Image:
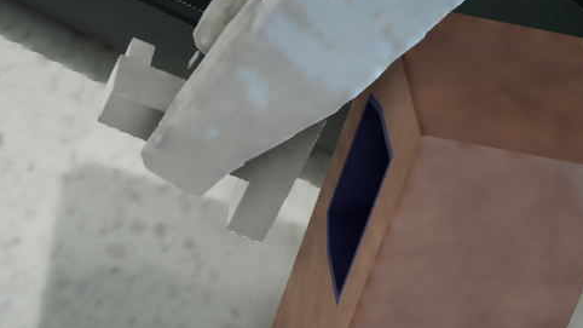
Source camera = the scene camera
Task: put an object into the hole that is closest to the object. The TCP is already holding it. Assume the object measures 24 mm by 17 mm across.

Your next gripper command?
Tilt the object's rear end 12° down in the image and 5° closer to the camera, pivoting on its leading end. Move the object 4 mm down in the image and 10 mm closer to the camera. Then push it straight in.
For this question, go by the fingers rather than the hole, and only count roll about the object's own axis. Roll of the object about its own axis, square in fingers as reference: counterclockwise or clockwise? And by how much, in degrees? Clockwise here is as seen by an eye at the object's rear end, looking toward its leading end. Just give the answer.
1° counterclockwise
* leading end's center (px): (298, 152)
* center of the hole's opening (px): (355, 192)
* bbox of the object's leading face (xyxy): [263, 74, 331, 241]
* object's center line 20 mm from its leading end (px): (174, 102)
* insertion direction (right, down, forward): [0.95, 0.17, 0.25]
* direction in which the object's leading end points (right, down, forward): [0.91, 0.37, 0.16]
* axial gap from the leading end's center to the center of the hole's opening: 7 mm
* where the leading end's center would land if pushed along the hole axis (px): (343, 160)
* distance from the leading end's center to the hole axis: 11 mm
